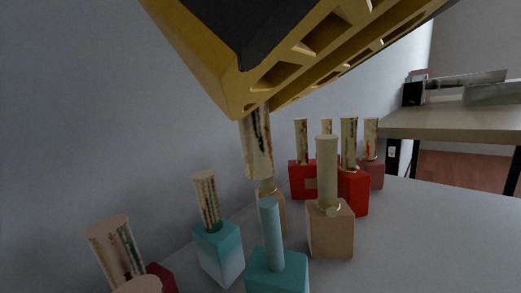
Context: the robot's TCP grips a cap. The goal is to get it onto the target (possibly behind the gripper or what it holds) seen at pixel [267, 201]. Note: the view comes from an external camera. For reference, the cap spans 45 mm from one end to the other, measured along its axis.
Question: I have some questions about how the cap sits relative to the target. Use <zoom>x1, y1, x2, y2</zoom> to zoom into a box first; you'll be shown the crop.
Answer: <zoom>180, 80, 330, 230</zoom>
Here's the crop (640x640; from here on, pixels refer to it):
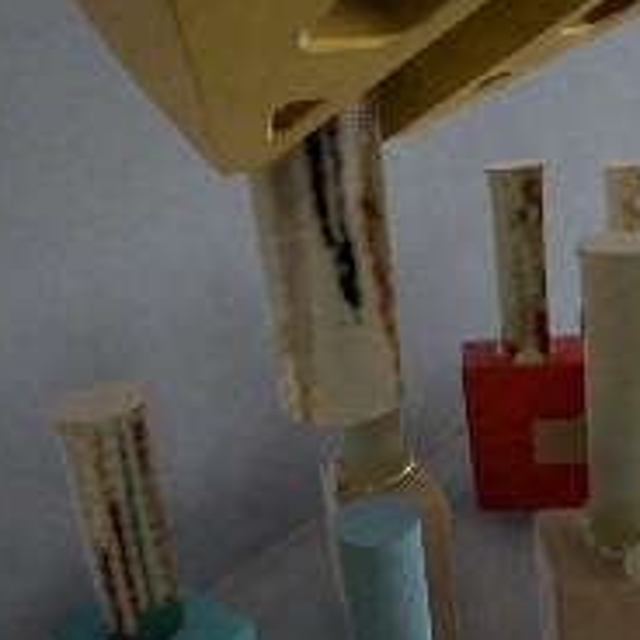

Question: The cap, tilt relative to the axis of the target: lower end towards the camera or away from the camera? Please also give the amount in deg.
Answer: away, 1°
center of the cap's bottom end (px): [342, 397]
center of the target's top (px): [375, 519]
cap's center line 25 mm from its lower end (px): [312, 155]
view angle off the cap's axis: 65°
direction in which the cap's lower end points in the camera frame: [0.11, 0.95, 0.28]
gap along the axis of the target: 14.5 mm
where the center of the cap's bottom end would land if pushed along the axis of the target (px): [358, 519]
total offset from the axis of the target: 1.8 mm
